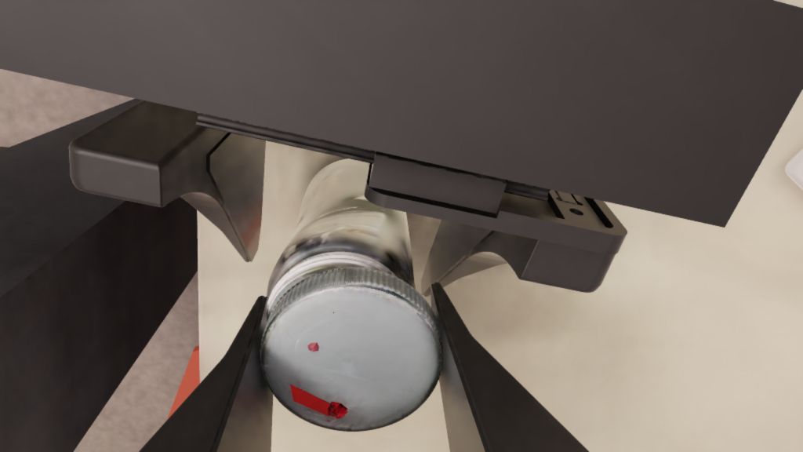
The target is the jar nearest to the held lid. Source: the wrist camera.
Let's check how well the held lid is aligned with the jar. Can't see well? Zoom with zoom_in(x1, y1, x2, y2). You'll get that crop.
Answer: zoom_in(200, 120, 510, 430)
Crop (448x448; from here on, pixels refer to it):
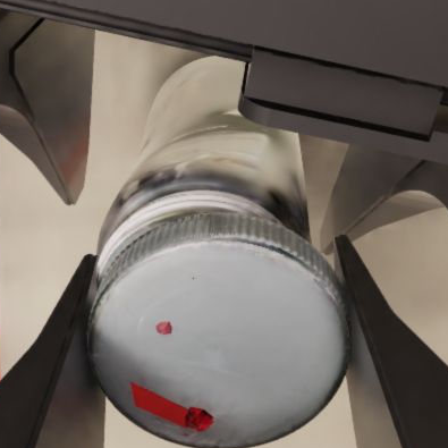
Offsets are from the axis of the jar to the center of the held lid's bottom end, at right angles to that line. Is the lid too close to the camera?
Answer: No.
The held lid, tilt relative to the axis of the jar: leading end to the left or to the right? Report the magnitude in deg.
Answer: 0 degrees
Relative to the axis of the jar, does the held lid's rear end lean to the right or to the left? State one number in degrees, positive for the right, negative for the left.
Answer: 0
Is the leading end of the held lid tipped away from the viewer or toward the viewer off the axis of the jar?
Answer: toward
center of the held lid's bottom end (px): [222, 321]
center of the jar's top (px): [200, 305]
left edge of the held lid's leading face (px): [95, 310]
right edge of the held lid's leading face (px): [346, 332]
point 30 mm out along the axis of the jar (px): [188, 400]
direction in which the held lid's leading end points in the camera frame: [-0.03, -0.41, 0.91]
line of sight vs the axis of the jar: 34 degrees
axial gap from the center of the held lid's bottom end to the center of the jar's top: 3.8 mm
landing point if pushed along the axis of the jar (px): [223, 310]
